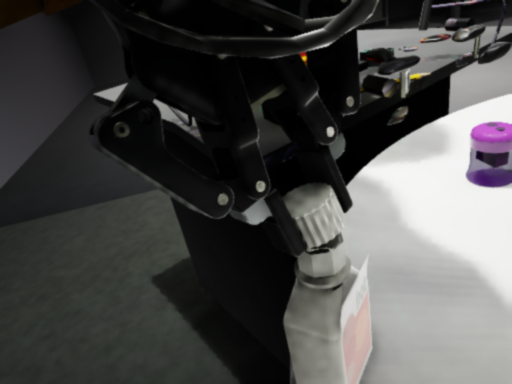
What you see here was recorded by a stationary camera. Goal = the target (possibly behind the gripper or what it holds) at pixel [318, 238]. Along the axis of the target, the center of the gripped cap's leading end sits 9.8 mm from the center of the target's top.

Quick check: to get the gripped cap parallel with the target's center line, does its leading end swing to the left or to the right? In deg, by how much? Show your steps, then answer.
Leading end at (315, 228)
10 mm back along its center line: (308, 213)
If it were straight, that would be at (313, 212)
The difference has a component of 5.0 px to the left
At about 1.96 px/mm, that's 5.0 / 1.96 = 2.6 mm
Its top leans asin(2.6 / 10) = 15° that way, so its leading end points to the right
Answer: Left, 15 degrees
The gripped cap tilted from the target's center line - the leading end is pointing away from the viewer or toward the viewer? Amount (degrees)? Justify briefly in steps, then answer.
If it were straight, the gripped cap would be seen about 55° from end-on
It's seen about 58° from end-on
Its top leans 58 - 55 = 3° away from the viewer, so its leading end points toward the viewer
Answer: Toward, 3 degrees
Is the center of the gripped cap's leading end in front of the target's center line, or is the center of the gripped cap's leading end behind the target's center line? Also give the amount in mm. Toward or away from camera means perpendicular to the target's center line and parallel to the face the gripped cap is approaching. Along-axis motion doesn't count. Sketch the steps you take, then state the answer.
Leading end at (315, 228), target at (318, 238)
Gap along the axis ≈ 9.8 mm
Pushed straight on, it lands at (317, 243)
Its miss has a component of 4.3 px toward the viewer
Scale that way ≈ 1.13 px/mm
Offset = 4.3 / 1.13 = 3.8 mm
Answer: In front, 3.8 mm
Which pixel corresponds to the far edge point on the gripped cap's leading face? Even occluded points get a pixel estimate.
(313, 212)
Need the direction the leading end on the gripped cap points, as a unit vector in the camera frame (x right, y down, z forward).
[0.43, 0.82, 0.39]
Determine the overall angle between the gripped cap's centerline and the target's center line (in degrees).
15 degrees
